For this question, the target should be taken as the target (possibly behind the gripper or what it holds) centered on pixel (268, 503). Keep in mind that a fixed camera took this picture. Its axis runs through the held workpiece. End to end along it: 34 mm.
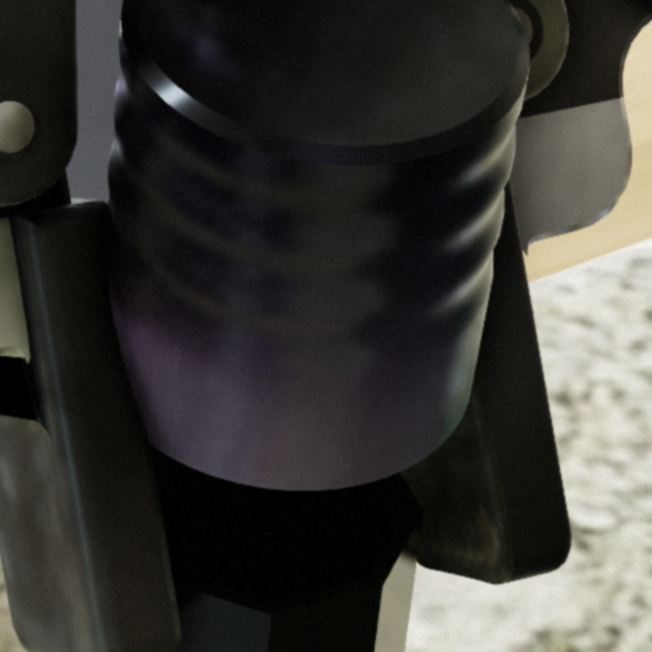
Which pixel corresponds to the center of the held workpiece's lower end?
[282, 359]

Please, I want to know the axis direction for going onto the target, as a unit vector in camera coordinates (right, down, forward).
[-0.14, 0.69, 0.71]

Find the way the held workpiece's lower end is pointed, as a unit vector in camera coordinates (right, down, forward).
[-0.16, 0.68, 0.71]

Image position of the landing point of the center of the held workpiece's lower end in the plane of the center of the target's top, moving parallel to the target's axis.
[270, 479]

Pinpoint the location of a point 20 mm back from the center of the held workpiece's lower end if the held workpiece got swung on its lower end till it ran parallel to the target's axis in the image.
[301, 166]

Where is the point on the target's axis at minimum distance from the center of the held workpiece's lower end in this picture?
[280, 383]

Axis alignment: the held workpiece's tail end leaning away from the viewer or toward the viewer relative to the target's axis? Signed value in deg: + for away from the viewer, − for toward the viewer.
0

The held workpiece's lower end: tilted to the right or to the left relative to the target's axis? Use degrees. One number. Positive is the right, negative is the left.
-1

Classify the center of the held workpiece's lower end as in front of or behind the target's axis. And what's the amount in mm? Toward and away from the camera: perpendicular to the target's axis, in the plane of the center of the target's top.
2.9 mm behind

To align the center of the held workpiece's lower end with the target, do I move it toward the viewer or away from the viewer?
Toward
